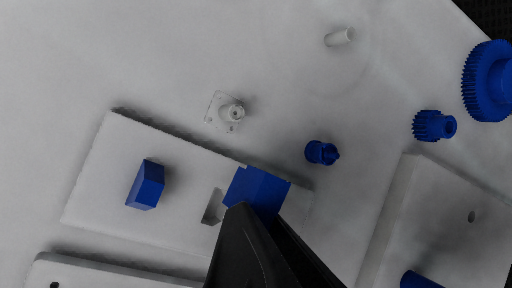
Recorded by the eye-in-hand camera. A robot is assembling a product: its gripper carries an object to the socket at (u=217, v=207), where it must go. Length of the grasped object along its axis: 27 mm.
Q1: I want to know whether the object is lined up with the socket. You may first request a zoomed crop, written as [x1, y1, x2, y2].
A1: [170, 90, 310, 230]
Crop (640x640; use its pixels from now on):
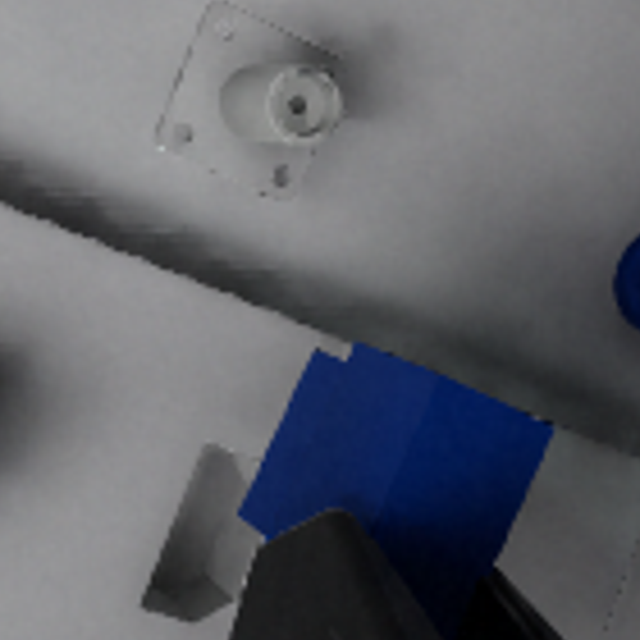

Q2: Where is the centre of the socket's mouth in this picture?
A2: (215, 537)

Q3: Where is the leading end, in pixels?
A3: (313, 447)

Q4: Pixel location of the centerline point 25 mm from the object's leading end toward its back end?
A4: (435, 518)

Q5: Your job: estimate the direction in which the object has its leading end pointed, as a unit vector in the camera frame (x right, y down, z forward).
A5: [-0.43, -0.11, 0.90]

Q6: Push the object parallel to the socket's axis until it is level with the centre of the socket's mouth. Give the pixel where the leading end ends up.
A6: (233, 402)

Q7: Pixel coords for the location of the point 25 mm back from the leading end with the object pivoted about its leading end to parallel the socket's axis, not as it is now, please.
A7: (435, 515)

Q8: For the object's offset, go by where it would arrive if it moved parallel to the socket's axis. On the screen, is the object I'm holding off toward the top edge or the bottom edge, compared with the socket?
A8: top

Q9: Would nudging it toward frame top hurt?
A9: Yes

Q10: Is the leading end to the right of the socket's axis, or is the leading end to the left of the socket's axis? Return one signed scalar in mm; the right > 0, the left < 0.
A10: 2

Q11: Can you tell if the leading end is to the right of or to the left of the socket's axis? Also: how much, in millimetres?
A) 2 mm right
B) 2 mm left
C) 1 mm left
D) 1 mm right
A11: A

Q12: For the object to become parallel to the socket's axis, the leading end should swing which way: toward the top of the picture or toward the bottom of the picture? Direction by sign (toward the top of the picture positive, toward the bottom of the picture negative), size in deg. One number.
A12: 0

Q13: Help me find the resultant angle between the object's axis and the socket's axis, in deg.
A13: 0 degrees

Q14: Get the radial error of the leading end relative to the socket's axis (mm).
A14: 15 mm
